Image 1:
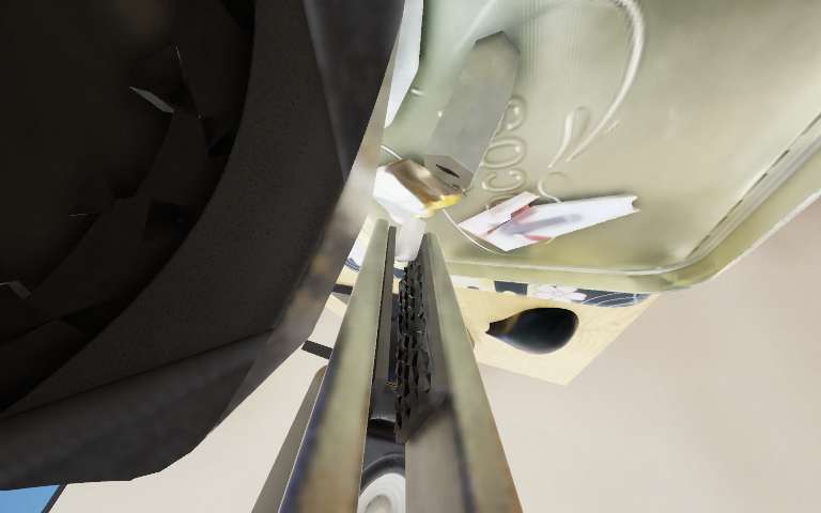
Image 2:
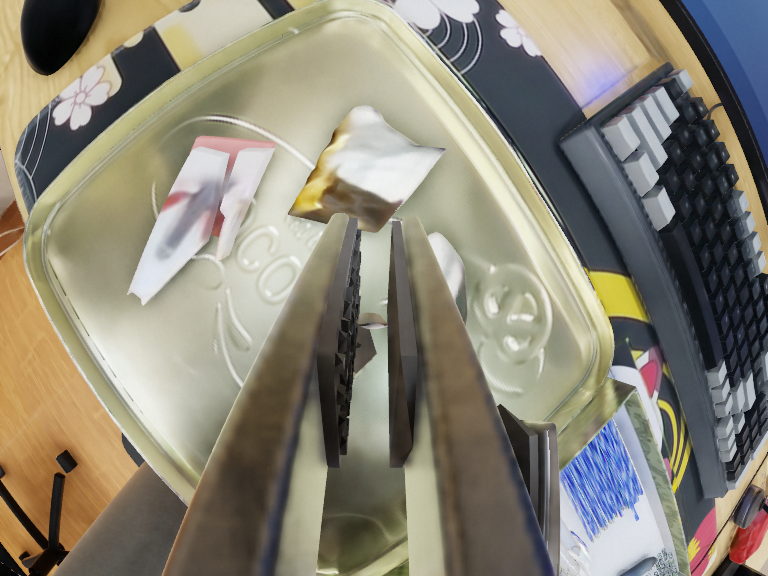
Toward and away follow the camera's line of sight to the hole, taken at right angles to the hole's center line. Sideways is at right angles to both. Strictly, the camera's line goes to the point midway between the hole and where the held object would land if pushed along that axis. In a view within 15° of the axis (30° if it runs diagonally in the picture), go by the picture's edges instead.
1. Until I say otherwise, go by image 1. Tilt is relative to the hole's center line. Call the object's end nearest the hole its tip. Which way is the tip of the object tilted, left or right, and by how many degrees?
Left, 7 degrees

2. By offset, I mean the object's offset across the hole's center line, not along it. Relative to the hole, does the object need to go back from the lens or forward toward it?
Forward toward the lens, 3 mm.

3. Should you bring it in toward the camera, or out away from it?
In toward the camera

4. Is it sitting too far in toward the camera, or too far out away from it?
Too far out away from it

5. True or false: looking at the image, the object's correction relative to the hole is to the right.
True

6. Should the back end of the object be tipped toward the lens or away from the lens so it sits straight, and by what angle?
Away from the lens, 29°
